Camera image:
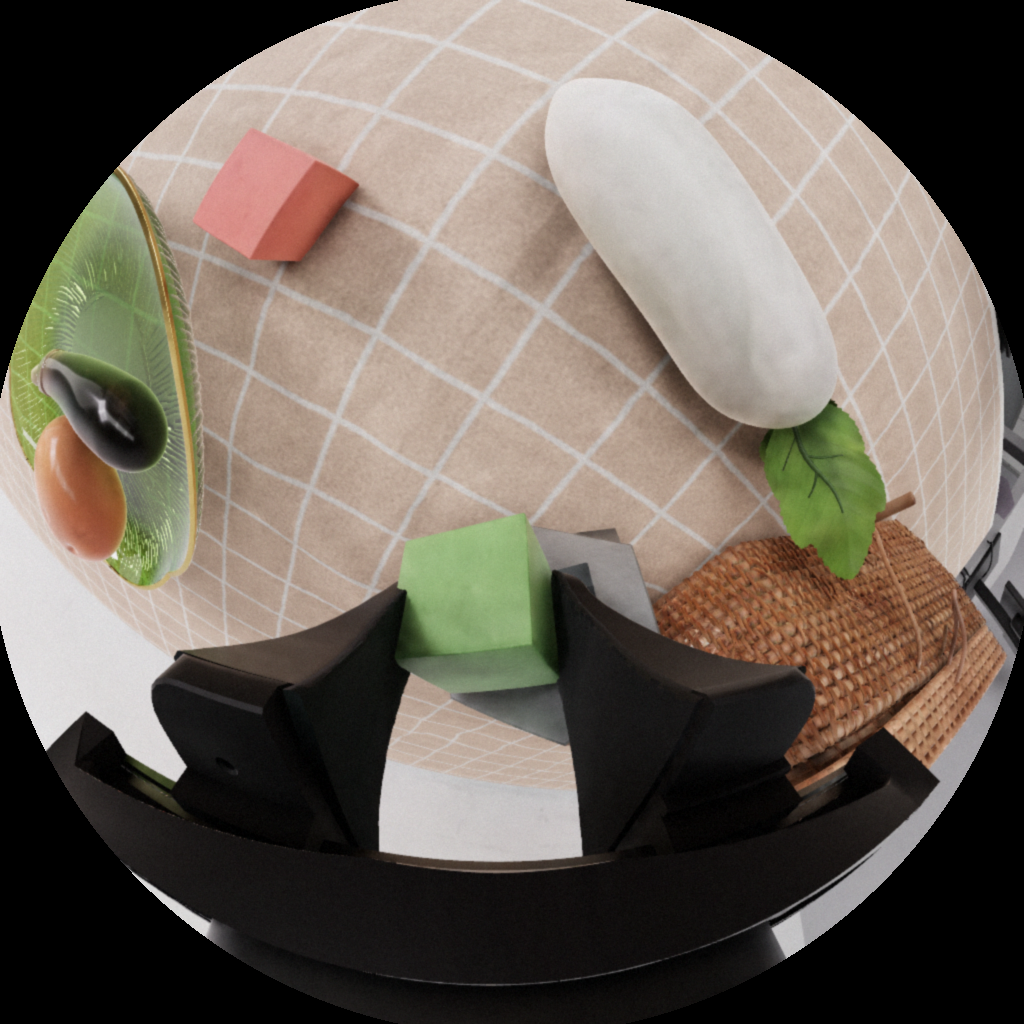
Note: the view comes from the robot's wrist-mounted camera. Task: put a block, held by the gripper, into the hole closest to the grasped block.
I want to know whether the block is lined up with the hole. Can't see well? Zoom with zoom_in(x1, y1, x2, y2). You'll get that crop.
zoom_in(430, 470, 700, 740)
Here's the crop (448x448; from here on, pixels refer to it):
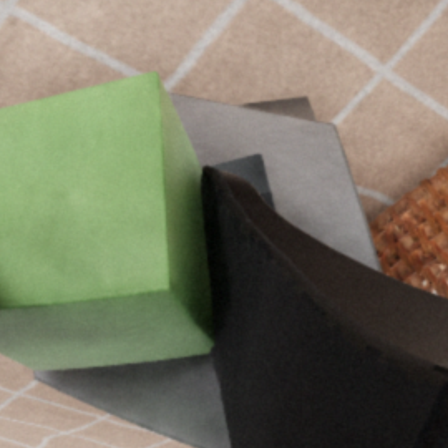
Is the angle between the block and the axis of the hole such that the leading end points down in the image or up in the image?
Down
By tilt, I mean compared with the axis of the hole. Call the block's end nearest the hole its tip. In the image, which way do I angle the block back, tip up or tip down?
Tip up
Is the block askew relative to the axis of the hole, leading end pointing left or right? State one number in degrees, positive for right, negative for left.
1
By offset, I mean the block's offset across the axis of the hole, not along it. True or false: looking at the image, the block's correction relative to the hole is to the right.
True
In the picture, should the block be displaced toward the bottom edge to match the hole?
No
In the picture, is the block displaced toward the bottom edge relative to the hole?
Yes
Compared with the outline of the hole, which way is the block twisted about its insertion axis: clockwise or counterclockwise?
It's twisted clockwise.
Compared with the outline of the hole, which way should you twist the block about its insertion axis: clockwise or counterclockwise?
Twist it counterclockwise.
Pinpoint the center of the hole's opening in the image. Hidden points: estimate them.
(190, 253)
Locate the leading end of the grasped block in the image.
(124, 276)
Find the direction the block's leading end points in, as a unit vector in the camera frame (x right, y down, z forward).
[0.31, 0.62, 0.72]
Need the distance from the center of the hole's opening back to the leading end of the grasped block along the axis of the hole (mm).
9.2
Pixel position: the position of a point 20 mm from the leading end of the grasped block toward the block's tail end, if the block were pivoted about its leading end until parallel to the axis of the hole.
(84, 241)
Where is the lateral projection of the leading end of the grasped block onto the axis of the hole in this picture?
(179, 238)
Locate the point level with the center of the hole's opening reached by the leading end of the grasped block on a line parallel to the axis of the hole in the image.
(138, 289)
